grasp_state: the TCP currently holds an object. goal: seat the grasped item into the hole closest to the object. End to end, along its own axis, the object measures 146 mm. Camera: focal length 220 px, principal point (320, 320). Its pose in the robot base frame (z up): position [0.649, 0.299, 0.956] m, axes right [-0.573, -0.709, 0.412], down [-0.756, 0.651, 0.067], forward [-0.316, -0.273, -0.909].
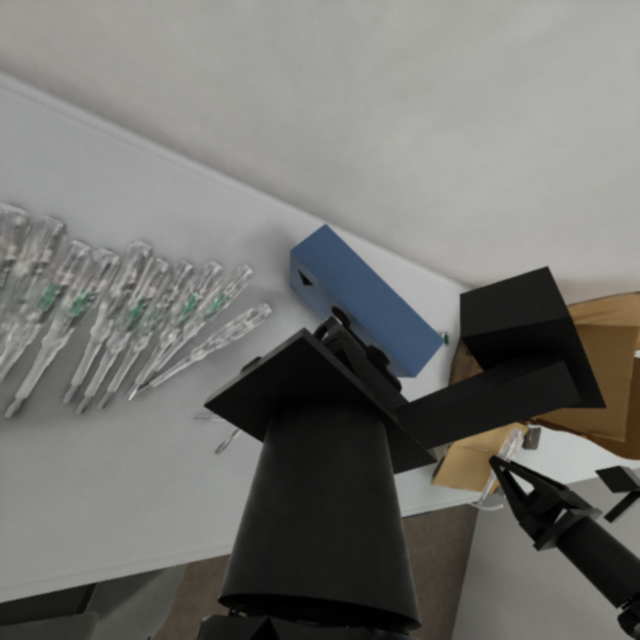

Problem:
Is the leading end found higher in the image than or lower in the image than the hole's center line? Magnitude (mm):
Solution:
higher, 0.2 mm

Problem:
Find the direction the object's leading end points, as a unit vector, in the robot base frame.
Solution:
[0.13, -0.98, 0.12]

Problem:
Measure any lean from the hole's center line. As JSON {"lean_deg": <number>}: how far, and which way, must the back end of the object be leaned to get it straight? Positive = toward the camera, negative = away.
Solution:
{"lean_deg": 9}

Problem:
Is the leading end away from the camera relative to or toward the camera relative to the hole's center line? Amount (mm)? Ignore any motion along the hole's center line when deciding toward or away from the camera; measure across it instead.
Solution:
Can't tell exactly from this view: somewhere between 10.0 mm toward and 1.0 mm away. A closer look or another angle would help.

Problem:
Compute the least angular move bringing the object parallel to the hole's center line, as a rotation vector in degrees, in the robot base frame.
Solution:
[7, 0, -7]

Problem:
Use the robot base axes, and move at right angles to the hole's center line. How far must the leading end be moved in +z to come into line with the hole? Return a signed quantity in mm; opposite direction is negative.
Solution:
-3.0

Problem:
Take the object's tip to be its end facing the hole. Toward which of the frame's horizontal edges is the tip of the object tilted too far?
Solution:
Toward the top edge

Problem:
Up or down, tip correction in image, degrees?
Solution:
Down 4°

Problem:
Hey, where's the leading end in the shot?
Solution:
(337, 319)

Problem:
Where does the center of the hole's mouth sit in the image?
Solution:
(341, 316)

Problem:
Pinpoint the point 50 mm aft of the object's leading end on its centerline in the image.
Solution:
(298, 362)

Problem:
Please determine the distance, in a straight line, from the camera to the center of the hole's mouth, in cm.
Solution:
19.9 cm

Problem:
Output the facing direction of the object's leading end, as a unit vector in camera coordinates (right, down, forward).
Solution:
[0.67, -0.73, 0.12]

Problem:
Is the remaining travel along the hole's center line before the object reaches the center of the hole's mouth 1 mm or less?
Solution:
no

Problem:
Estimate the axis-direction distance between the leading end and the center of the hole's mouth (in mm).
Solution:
5.5 mm

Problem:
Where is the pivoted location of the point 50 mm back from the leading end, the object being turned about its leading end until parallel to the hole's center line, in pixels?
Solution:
(295, 359)

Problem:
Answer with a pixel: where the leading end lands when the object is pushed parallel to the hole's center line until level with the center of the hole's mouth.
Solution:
(341, 315)

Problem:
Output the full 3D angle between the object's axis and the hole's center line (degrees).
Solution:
10°
